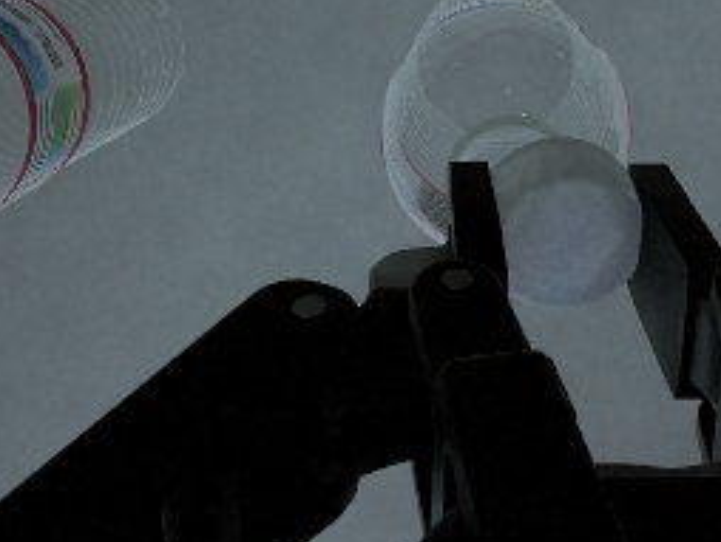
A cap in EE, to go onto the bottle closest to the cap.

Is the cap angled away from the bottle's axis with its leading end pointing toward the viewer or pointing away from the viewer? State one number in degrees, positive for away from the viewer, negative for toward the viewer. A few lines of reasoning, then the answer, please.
If it were straight, the cap would be seen about 18° from end-on
It's seen about 30° from end-on
Its tail end leans 30 - 18 = 12° away from the viewer, so its leading end points toward the viewer
=> -12
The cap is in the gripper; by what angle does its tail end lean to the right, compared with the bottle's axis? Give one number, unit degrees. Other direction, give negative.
1
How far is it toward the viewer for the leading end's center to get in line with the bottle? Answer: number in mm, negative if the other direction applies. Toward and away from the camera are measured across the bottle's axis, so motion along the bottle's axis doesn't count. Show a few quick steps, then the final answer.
Leading end at (556, 208), bottle at (513, 197)
Gap along the axis ≈ 14.6 mm
Pushed straight on, it lands at (550, 185)
Its miss has a component of 4.9 px toward the viewer
Scale that way ≈ 5.03 px/mm
Offset = 4.9 / 5.03 = 1.0 mm
=> -1.0
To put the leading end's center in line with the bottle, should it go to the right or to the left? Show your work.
Leading end at (556, 208), bottle at (513, 197)
Gap along the axis ≈ 14.6 mm
Pushed straight on, it lands at (550, 185)
Its miss has a component of 38.0 px to the right
Scale that way ≈ 5.16 px/mm
Offset = 38.0 / 5.16 = 7.4 mm
=> Left
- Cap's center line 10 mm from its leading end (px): (564, 238)
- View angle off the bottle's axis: 17°
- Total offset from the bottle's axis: 7.4 mm
